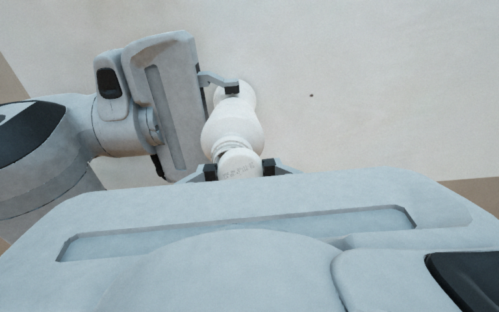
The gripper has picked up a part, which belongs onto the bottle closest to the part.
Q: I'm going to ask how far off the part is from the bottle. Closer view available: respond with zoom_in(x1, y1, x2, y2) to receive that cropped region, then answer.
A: zoom_in(170, 120, 270, 220)
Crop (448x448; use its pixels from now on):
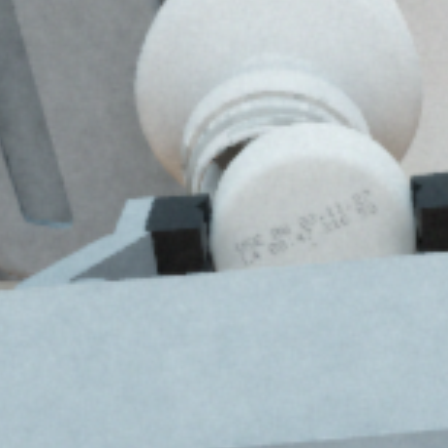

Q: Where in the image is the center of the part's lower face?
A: [314, 216]

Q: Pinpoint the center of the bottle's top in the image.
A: [275, 201]

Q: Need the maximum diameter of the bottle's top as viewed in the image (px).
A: 168 px

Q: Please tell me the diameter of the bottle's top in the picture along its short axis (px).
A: 136 px

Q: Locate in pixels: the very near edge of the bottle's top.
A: [275, 129]

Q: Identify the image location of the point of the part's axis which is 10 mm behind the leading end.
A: [314, 240]

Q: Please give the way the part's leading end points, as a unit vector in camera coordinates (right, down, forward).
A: [-0.05, -0.37, 0.93]

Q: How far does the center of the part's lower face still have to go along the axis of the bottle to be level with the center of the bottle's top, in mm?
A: 6.0 mm

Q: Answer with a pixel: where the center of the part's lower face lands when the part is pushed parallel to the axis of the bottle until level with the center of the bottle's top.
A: [313, 198]

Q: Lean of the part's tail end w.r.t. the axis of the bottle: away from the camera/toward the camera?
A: Toward

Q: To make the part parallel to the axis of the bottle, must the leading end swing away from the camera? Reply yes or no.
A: No

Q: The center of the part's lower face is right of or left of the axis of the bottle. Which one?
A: Right

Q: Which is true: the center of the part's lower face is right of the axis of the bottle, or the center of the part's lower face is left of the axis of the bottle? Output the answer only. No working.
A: Right
